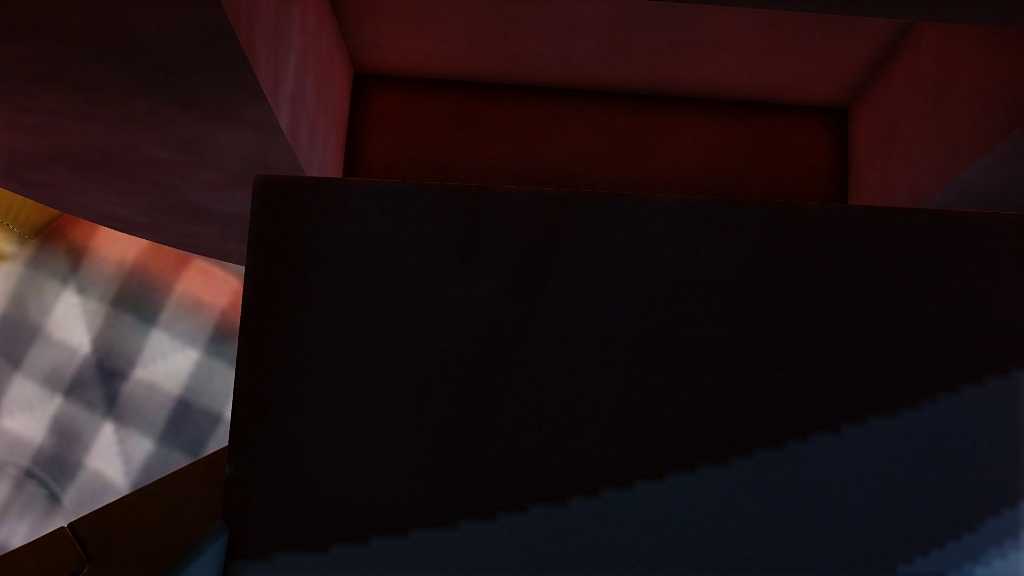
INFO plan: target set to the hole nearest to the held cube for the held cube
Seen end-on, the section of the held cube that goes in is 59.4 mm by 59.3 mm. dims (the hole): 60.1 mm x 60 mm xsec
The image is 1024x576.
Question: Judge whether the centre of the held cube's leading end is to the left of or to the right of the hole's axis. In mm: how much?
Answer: Left, 0.5 mm

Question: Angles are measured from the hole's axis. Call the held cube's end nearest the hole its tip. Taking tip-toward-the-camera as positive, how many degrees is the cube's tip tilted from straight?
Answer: 3 degrees

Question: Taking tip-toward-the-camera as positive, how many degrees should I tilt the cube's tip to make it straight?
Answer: -3 degrees

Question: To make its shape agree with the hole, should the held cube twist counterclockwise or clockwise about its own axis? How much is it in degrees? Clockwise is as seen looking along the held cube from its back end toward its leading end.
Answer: 0°

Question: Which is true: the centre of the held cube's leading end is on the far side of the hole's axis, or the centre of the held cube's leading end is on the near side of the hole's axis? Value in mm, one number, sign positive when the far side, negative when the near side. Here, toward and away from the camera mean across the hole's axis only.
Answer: 13.8

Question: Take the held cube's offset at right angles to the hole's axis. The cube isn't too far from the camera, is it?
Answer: Yes, it is.

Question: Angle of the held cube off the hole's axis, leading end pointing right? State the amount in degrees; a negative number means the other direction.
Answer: -1

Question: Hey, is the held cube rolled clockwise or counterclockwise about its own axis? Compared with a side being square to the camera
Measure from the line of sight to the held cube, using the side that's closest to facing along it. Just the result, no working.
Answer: Clockwise

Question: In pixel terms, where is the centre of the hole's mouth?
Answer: (617, 160)

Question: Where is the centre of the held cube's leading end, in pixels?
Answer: (606, 269)

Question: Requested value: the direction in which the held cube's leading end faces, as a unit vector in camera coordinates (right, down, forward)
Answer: [0.05, -0.98, 0.18]

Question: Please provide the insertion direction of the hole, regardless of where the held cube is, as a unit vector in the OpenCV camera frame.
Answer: [0.07, -0.97, 0.22]

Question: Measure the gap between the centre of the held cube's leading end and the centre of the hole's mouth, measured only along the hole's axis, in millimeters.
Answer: 6.7 mm

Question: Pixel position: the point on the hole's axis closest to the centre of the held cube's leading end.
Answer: (613, 232)

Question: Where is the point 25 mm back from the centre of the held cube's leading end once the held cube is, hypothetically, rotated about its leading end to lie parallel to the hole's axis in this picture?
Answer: (592, 521)

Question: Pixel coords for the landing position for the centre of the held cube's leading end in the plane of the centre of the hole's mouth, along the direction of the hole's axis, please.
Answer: (609, 206)

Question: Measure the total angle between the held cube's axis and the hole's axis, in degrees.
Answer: 3°

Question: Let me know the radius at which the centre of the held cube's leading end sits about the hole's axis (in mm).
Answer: 13.8 mm
